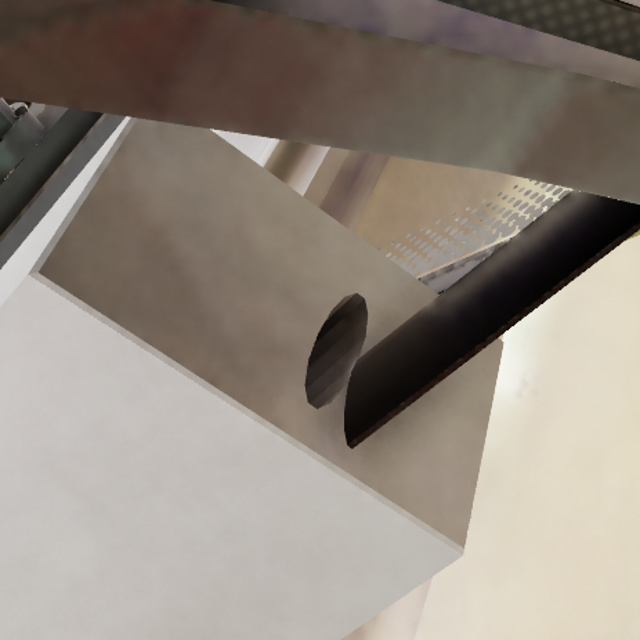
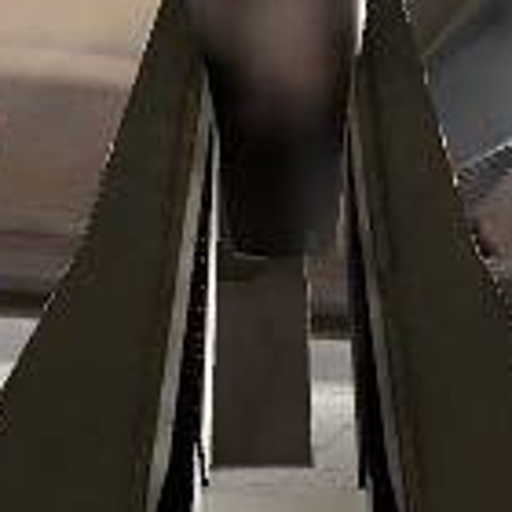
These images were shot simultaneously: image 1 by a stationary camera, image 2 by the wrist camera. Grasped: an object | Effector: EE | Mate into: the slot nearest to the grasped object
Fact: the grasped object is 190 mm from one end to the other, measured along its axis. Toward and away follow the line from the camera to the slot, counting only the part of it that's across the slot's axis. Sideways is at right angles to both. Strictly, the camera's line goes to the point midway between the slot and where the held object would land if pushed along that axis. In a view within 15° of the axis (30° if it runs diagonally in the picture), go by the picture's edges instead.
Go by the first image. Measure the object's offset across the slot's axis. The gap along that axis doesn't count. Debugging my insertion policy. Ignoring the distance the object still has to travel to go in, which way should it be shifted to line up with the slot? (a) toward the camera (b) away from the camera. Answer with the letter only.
b
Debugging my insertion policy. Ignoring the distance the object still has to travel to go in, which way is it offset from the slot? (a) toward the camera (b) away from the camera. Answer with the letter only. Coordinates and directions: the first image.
a
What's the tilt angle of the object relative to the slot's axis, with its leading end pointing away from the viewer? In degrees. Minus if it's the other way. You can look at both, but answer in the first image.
-16
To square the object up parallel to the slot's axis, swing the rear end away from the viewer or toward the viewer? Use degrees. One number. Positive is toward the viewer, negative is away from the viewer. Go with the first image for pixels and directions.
16
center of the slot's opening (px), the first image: (337, 347)
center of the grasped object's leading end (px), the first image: (357, 400)
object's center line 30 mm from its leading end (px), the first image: (586, 222)
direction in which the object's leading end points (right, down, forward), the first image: [-0.76, 0.59, 0.27]
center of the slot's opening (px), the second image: (220, 264)
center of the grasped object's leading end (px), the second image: (284, 248)
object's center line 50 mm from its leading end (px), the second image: (280, 116)
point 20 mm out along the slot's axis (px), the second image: (244, 242)
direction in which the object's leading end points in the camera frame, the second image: [0.05, 0.49, 0.87]
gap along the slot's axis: 4.5 mm
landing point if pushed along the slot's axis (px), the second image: (278, 253)
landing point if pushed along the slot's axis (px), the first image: (331, 421)
